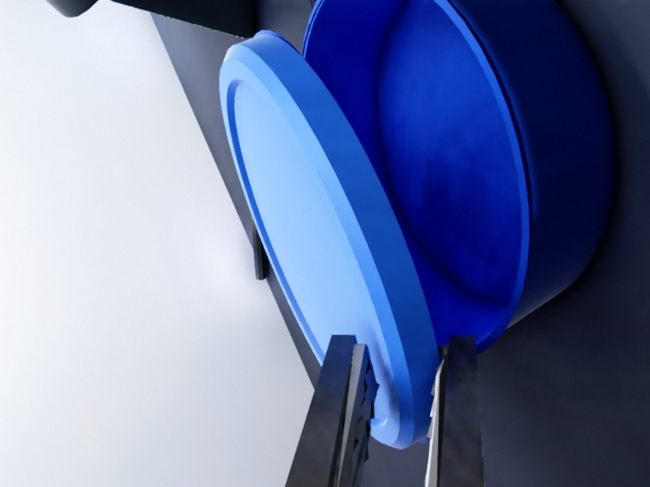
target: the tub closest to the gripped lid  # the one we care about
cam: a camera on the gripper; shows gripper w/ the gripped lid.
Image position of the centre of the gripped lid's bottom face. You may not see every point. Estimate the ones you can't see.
[335, 245]
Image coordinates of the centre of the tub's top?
[391, 170]
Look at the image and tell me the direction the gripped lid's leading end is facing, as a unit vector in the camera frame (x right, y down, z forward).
[0.89, -0.38, 0.23]
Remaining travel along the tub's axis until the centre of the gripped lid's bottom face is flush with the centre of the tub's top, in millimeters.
17.1 mm
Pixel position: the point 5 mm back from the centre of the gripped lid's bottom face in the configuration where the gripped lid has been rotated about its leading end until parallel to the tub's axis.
[315, 251]
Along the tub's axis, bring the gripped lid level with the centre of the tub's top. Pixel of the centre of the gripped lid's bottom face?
[397, 223]
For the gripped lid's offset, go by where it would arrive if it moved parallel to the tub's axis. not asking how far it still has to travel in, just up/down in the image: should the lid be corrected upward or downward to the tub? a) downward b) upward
b
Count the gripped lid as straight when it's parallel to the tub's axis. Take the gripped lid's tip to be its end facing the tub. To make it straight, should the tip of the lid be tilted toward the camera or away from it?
The tip should be tilted 10° away from the camera.
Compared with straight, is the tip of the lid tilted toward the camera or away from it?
The tip is tilted 10° toward the camera.
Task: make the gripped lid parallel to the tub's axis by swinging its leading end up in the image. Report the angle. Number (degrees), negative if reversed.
-4
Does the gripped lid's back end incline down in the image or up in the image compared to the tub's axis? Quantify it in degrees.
down, 4°
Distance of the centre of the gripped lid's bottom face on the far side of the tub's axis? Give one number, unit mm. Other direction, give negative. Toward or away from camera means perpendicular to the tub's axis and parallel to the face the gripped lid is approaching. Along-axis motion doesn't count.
4.5
